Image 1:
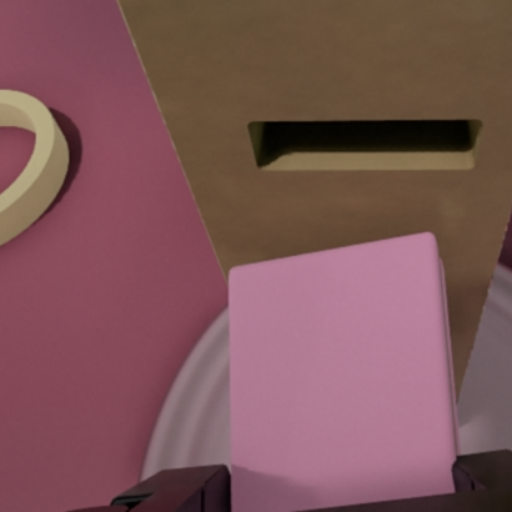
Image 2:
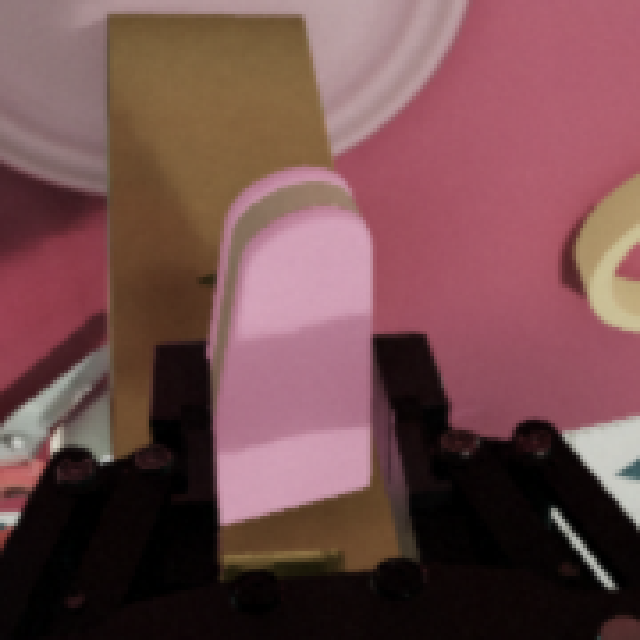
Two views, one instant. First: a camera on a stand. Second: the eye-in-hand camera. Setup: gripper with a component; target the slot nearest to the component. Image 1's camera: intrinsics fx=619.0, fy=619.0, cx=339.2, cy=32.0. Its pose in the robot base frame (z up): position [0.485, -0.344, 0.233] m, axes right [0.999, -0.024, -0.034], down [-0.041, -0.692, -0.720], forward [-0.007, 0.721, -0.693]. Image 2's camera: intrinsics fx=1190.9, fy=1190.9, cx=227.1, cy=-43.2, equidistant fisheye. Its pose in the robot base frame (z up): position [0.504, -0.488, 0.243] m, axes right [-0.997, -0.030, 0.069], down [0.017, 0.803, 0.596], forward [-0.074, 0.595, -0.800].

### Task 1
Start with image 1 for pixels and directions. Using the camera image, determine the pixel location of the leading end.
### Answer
(336, 262)

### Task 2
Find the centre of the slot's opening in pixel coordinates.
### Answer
(364, 146)

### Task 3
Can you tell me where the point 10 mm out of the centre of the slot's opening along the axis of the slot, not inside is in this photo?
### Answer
(365, 209)

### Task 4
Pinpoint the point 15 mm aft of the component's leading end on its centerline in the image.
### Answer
(341, 372)

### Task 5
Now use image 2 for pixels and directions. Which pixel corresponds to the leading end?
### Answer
(279, 487)

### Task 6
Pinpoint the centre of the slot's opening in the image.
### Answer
(255, 583)

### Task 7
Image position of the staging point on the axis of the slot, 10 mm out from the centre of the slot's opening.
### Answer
(261, 560)

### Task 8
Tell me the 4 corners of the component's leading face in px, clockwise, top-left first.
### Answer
(187, 484), (352, 442), (370, 488), (202, 531)

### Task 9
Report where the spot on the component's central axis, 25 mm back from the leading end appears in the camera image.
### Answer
(286, 418)

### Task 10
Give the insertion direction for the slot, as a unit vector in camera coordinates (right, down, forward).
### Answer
[-0.08, 0.80, 0.59]

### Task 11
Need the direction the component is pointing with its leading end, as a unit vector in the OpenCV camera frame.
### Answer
[-0.01, 0.78, 0.62]

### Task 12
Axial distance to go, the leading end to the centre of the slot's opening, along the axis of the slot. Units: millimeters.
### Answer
10.5 mm

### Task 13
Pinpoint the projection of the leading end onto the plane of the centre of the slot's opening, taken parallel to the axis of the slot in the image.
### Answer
(272, 513)

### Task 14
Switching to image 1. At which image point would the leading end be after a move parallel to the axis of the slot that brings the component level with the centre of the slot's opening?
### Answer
(338, 198)

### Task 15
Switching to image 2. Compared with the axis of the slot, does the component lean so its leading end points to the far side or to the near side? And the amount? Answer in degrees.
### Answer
3° to the far side

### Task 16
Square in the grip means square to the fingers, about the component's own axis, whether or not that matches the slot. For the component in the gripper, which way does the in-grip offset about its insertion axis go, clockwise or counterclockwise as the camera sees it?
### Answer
counterclockwise

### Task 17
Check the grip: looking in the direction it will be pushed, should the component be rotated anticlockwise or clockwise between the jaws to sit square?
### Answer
It should be rotated clockwise between the jaws.

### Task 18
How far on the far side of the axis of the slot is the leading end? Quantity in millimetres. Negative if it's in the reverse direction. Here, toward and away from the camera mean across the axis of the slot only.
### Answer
14.6

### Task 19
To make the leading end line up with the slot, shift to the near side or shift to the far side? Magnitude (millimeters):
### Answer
14.6 mm to the near side

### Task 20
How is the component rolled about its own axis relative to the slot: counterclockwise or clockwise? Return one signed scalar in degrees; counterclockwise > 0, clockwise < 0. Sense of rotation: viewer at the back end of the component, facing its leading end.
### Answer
11

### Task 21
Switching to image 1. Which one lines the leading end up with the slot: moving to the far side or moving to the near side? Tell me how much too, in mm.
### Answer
14.1 mm to the near side

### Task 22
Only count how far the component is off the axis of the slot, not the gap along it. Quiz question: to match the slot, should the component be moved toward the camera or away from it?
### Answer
Toward it
